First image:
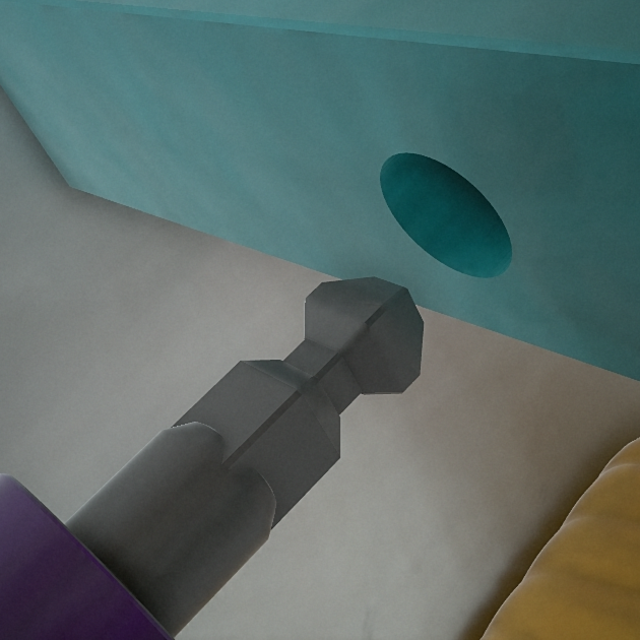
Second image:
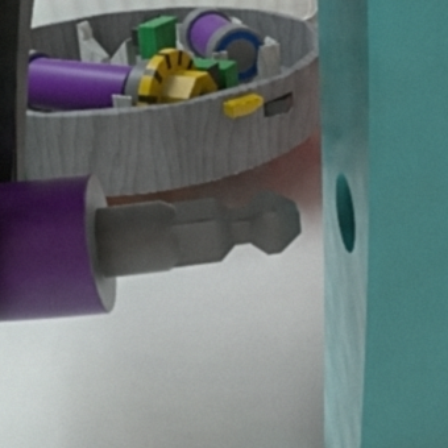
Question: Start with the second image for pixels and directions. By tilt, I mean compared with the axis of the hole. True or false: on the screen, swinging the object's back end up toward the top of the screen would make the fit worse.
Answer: False
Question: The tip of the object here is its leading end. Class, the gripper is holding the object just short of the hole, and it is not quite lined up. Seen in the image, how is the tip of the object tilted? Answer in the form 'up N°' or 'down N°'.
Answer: up 2°
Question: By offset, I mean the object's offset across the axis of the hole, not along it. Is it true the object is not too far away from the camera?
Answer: Yes
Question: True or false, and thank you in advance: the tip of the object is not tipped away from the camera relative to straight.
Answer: True
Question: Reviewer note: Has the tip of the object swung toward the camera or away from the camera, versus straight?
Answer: The tip has swung 2° toward the camera.
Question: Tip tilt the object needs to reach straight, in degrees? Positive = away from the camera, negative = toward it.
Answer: +2°
